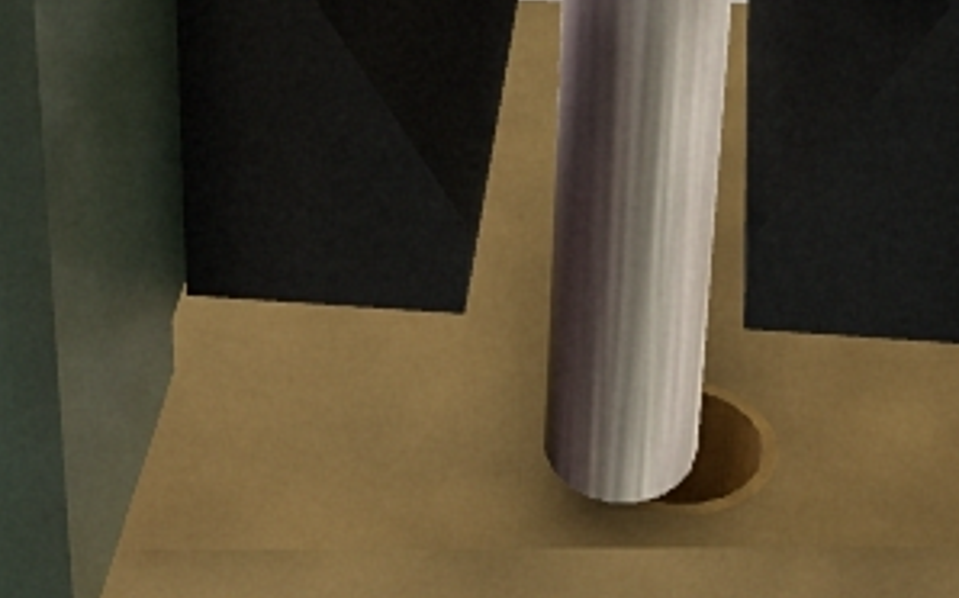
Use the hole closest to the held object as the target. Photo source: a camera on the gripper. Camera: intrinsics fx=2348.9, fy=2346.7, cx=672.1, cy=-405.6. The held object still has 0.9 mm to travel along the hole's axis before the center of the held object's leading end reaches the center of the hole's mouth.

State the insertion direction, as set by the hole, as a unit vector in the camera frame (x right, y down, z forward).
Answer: [-0.05, 0.94, 0.33]

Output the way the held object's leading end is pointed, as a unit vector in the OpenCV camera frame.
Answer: [-0.05, 0.91, 0.40]

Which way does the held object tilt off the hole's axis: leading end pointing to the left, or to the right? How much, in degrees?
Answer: 0°

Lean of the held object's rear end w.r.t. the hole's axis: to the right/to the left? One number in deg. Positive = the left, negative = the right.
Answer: 0

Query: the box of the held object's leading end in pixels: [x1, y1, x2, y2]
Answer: [543, 395, 696, 507]

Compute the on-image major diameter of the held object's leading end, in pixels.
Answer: 154

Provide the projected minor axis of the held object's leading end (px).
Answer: 112

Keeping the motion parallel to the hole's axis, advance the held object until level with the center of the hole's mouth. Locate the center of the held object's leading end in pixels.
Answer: x=618, y=463

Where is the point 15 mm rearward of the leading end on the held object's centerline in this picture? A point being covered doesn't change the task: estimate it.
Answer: x=632, y=224

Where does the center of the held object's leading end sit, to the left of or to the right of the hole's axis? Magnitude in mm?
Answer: 3.1 mm left

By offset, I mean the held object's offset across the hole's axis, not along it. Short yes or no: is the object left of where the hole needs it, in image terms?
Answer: Yes

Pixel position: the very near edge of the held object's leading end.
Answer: x=615, y=508

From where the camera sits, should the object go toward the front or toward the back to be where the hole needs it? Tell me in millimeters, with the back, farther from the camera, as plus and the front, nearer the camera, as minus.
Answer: +1.8 mm

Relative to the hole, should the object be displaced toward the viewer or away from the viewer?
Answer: Away from the viewer

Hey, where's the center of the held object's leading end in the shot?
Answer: x=619, y=450
